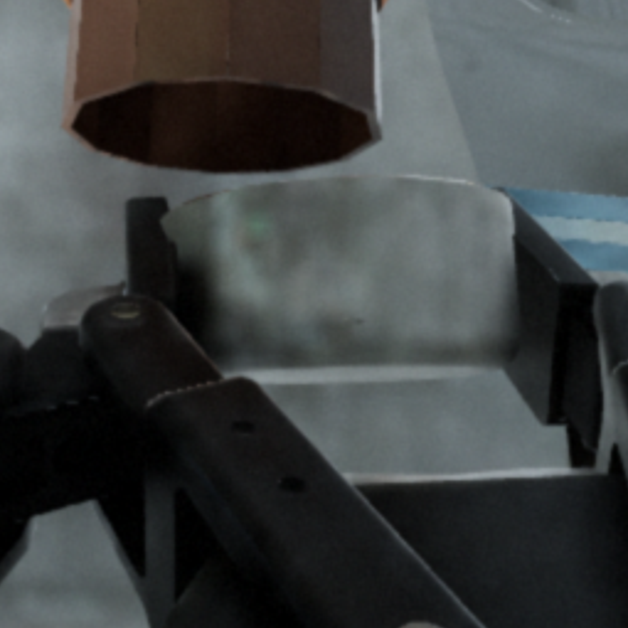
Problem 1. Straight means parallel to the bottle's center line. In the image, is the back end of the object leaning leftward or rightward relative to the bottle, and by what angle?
Rightward, 3.9°
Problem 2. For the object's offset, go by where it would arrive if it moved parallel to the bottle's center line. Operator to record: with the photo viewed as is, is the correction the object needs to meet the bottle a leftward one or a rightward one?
Leftward
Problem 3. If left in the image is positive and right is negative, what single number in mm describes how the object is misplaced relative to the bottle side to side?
-17 mm
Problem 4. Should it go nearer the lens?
Yes
